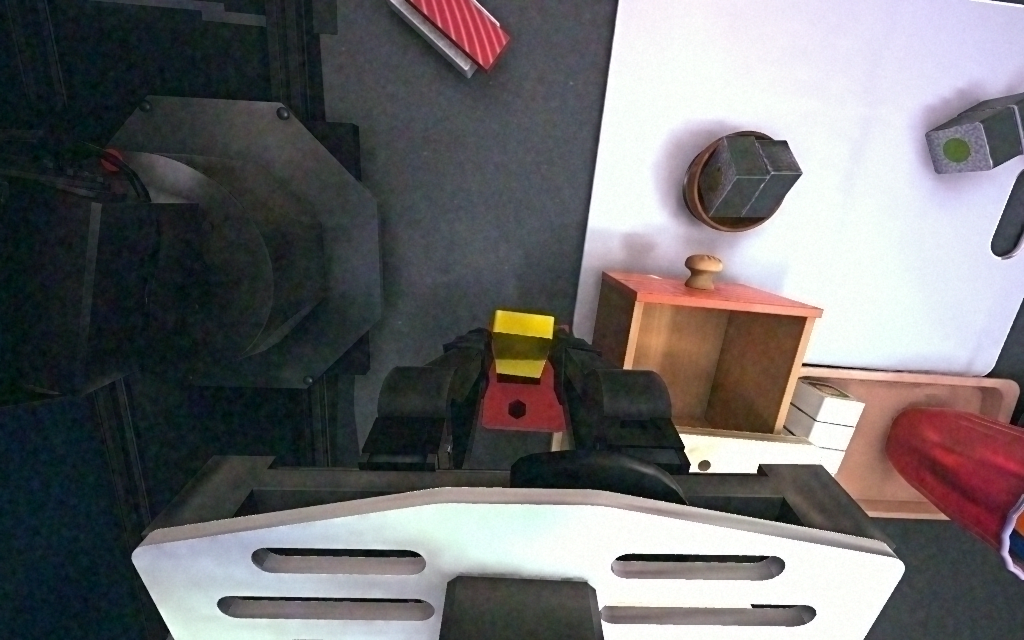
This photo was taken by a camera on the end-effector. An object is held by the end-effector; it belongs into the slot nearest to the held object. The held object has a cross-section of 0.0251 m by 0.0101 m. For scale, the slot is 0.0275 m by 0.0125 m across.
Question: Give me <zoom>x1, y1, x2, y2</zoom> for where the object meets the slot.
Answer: <zoom>460, 310, 570, 420</zoom>
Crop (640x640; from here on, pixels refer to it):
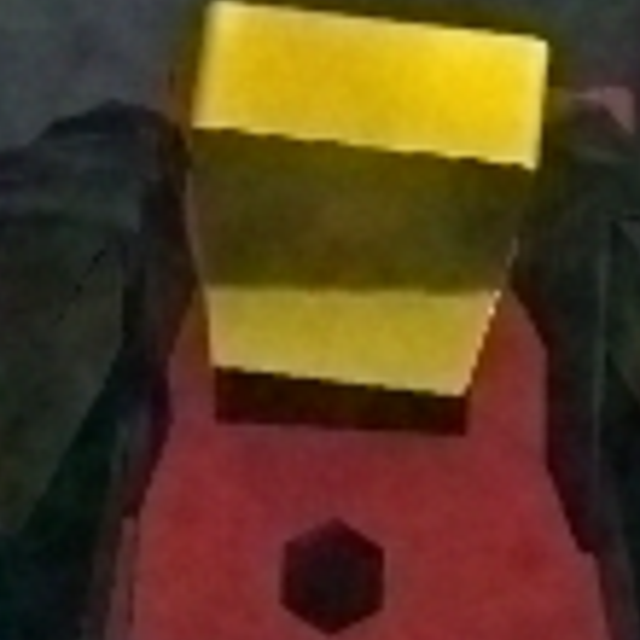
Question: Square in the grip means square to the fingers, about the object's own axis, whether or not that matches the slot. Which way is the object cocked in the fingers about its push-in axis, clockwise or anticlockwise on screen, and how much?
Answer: clockwise, 5.3°
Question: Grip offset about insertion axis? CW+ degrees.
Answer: +5.3°
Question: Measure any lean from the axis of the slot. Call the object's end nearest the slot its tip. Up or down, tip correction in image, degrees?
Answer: Up 3.6°
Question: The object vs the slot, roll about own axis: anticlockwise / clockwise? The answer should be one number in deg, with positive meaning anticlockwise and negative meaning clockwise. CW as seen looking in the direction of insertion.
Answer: -3.8
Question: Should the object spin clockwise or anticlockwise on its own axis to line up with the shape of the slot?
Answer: Anticlockwise
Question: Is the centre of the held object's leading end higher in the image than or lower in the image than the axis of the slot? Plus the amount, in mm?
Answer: 0.3 mm lower
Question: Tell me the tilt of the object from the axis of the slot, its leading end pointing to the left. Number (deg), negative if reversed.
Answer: 0.7
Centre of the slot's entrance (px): (342, 370)
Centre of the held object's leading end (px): (342, 334)
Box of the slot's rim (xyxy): [211, 306, 471, 436]
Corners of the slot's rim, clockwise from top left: (219, 306), (471, 320), (467, 436), (211, 421)
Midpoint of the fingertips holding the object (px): (356, 165)
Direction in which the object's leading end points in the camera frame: [-0.01, 0.34, 0.94]
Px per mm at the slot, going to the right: 9.2
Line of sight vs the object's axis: 13.7°
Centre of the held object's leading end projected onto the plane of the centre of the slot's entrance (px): (340, 373)
